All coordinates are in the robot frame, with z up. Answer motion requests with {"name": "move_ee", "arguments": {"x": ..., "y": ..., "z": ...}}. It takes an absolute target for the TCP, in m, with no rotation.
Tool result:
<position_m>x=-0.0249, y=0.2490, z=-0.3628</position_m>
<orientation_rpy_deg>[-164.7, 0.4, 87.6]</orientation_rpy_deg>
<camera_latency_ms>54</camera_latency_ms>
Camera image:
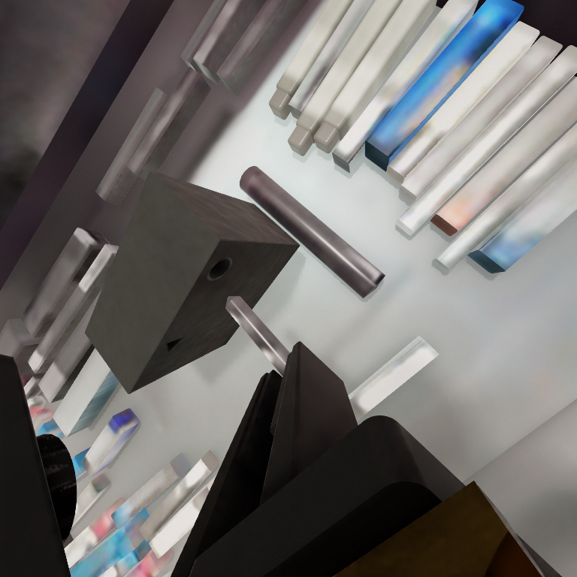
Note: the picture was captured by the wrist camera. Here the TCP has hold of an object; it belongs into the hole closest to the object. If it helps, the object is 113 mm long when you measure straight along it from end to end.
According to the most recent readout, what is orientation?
[-164.7, 0.4, 87.6]
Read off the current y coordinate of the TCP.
0.2490
